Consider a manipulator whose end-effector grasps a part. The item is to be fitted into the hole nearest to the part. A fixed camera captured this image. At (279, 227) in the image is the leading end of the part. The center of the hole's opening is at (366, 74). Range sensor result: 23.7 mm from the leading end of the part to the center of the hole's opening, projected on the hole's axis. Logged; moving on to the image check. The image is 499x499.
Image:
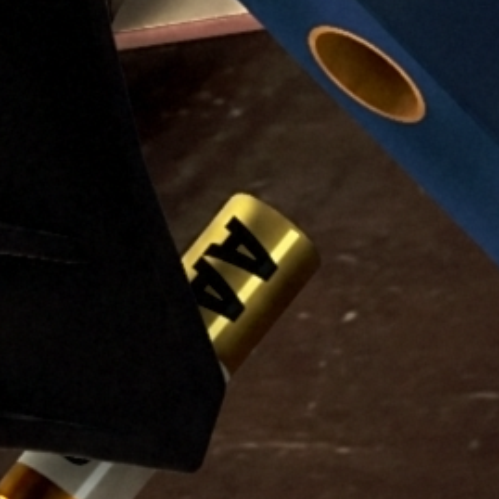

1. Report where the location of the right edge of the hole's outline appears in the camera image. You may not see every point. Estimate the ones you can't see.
(416, 112)
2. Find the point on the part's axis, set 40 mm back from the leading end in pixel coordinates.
(77, 477)
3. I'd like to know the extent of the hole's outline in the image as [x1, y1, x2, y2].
[315, 31, 418, 116]
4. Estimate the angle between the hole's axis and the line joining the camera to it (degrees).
68°
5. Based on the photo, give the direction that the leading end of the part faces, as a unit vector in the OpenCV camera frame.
[0.62, -0.76, 0.20]
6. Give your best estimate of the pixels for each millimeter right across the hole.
8.0
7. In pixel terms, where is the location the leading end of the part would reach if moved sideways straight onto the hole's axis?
(257, 215)
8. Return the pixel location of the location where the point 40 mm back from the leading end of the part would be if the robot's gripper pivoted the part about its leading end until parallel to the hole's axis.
(89, 474)
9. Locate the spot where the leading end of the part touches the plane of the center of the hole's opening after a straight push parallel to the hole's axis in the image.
(388, 86)
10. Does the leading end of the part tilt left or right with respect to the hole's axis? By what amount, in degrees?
right, 1°
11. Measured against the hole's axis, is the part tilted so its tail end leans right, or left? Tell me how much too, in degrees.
left, 1°
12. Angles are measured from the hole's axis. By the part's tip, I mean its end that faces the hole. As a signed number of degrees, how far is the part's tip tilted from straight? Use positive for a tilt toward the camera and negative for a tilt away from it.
+7°
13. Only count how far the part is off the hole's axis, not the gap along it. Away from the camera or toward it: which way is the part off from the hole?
toward
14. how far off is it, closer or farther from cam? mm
closer, 1.3 mm
